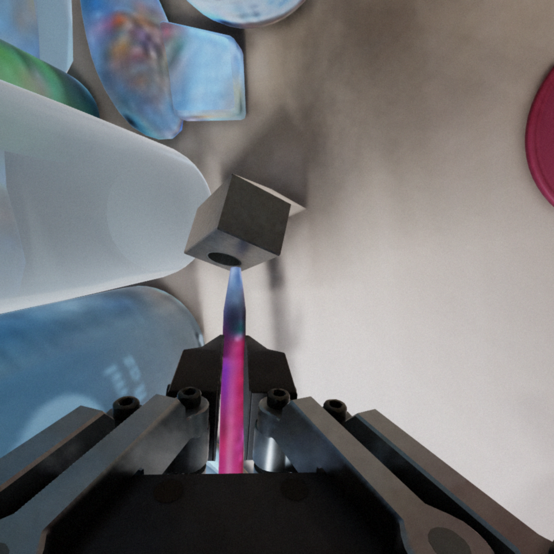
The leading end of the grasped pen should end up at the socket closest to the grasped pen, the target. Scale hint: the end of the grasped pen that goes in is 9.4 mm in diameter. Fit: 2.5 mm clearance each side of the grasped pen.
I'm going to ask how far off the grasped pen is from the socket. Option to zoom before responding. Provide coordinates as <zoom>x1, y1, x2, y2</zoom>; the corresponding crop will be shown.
<zoom>180, 230, 290, 340</zoom>
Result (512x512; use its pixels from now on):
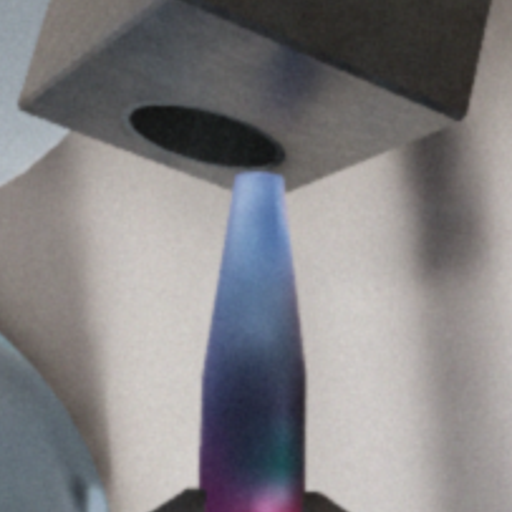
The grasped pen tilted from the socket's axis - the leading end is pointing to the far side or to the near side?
near side
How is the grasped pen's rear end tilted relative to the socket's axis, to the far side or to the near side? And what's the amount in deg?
10° to the far side
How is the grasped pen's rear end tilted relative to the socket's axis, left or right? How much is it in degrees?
13° right
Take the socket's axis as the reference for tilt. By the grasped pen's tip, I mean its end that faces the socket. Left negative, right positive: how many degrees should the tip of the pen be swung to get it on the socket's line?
13°
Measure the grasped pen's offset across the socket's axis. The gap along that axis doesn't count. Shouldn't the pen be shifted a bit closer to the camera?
No
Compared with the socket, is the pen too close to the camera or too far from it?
Too close
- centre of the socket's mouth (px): (203, 137)
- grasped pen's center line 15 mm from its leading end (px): (255, 338)
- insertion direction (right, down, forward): [0.20, -0.93, 0.31]
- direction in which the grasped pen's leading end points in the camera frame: [0.01, -0.99, 0.12]
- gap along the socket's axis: 4 mm
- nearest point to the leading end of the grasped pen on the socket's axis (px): (193, 174)
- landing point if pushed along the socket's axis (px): (268, 137)
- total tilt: 16°
